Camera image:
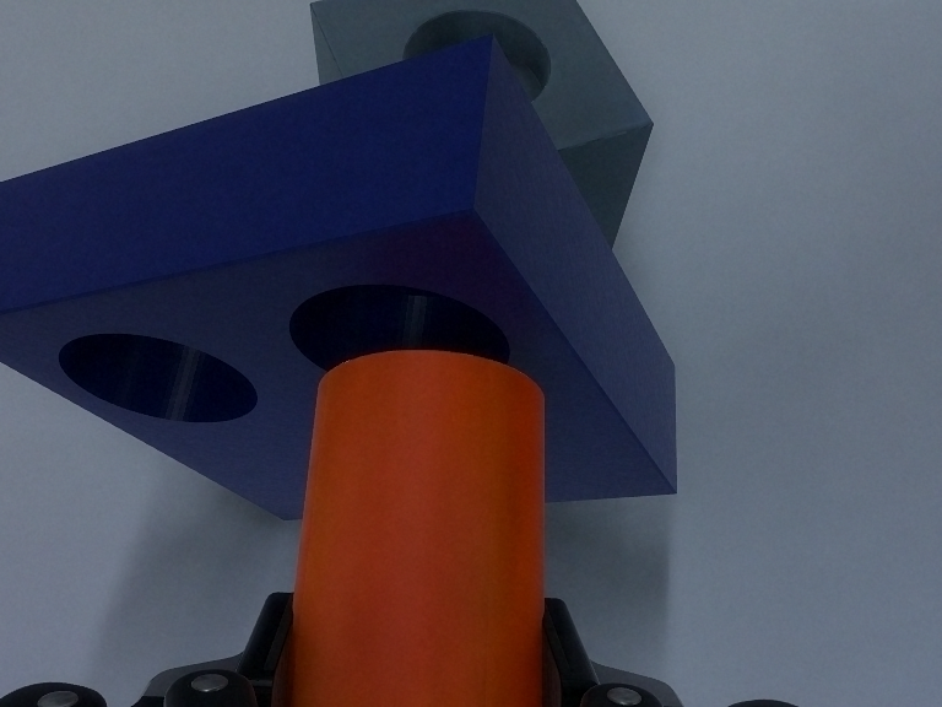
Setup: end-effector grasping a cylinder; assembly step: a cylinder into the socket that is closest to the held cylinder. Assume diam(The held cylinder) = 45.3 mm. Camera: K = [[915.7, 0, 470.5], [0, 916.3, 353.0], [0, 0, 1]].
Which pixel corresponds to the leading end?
x=431, y=397

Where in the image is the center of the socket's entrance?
x=399, y=345

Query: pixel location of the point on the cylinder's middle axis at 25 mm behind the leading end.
x=424, y=519

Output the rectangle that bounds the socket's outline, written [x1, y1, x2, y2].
[289, 284, 509, 394]

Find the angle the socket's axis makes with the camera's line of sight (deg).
62

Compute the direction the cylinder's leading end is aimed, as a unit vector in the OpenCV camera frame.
[0.04, -0.90, 0.43]

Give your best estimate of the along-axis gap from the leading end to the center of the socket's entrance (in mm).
12.7

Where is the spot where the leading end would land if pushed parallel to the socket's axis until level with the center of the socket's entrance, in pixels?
x=438, y=343

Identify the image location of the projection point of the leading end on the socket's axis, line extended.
x=391, y=399

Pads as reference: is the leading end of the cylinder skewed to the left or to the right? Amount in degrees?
1° right

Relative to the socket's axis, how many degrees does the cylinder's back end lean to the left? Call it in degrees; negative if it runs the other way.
-3

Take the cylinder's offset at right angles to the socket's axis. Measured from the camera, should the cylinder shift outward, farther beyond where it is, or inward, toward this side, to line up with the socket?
Outward

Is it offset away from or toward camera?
Toward

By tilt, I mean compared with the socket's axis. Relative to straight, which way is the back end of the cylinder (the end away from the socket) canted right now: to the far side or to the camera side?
Far side

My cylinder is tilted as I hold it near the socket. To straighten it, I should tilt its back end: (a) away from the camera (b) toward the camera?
b
